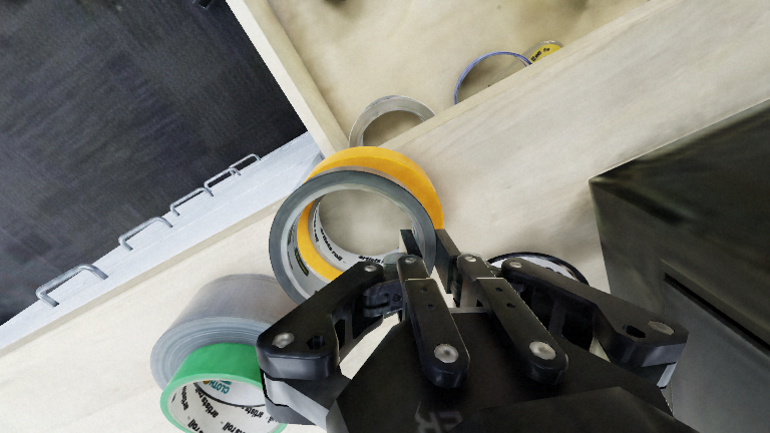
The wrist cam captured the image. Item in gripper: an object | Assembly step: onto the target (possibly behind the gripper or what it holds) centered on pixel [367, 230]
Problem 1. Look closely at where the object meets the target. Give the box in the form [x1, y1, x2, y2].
[220, 100, 520, 400]
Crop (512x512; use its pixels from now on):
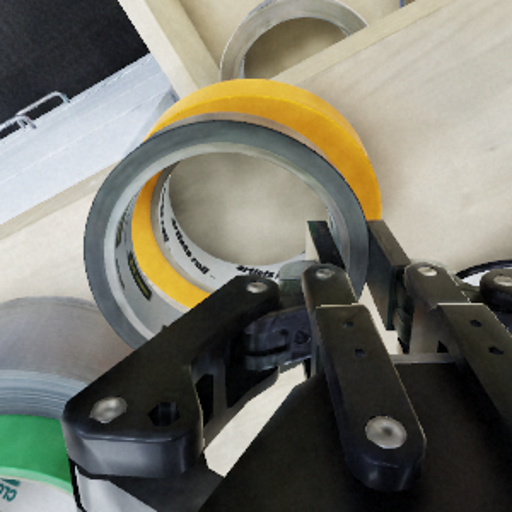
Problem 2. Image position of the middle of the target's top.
(251, 223)
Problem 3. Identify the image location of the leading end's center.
(232, 236)
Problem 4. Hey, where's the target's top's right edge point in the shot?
(379, 233)
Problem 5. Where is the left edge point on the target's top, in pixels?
(118, 211)
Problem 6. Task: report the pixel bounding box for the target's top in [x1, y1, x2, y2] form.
[119, 95, 381, 323]
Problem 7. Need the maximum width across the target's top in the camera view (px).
263
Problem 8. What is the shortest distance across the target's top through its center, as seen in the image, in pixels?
227
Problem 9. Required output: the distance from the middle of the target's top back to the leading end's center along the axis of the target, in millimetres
14.2
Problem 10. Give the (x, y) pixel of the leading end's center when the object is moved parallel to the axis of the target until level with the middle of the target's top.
(234, 218)
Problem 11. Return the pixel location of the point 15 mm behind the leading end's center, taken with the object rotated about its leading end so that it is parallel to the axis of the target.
(229, 259)
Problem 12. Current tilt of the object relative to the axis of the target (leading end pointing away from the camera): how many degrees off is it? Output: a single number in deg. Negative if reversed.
10
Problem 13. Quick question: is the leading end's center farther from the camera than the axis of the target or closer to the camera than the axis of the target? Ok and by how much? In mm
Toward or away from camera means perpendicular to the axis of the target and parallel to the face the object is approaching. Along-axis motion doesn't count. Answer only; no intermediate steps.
1.6 mm closer
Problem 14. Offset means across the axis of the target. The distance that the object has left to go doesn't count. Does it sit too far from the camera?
No.
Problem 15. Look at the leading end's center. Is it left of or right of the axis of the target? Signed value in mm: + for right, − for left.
-7.3
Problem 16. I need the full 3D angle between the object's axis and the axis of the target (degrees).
10
